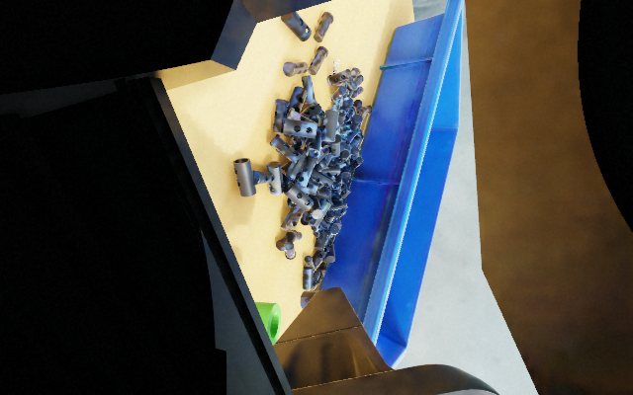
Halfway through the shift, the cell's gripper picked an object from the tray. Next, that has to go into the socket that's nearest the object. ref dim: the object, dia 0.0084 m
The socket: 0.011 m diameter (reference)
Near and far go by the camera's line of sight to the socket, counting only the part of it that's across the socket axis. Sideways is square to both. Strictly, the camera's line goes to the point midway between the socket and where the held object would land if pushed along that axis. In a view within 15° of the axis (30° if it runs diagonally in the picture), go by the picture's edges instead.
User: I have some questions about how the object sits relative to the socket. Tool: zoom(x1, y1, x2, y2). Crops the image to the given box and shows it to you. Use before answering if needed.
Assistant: zoom(220, 230, 360, 370)
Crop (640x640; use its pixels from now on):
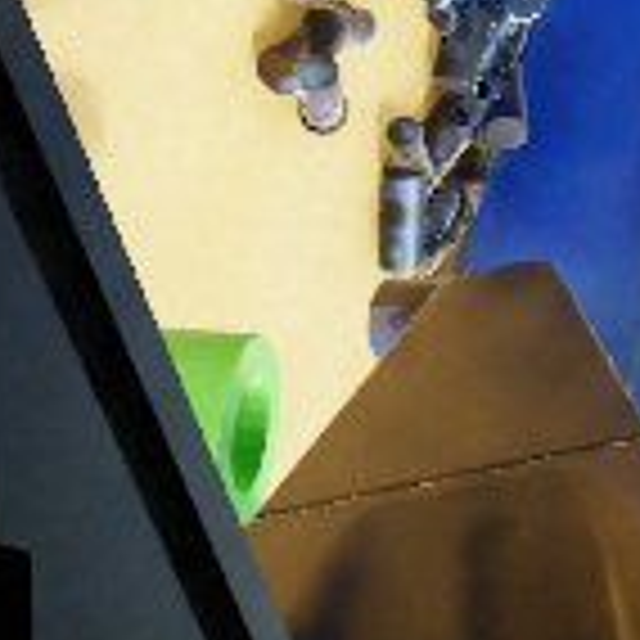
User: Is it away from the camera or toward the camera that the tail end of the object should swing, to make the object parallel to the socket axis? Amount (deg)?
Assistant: Away, 14 degrees
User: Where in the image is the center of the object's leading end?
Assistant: (385, 320)
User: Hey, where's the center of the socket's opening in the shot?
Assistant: (251, 433)
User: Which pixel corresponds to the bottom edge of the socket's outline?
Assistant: (244, 494)
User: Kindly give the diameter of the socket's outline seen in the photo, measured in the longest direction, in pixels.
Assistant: 120 px
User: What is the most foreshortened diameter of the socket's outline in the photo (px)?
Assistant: 34 px
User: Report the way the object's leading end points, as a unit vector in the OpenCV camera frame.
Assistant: [-0.90, 0.10, 0.42]
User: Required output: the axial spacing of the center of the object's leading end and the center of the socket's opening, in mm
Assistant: 14.2 mm
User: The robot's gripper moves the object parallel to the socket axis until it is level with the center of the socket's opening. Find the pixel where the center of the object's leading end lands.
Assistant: (252, 312)
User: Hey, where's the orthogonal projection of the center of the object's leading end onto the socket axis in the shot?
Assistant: (385, 444)
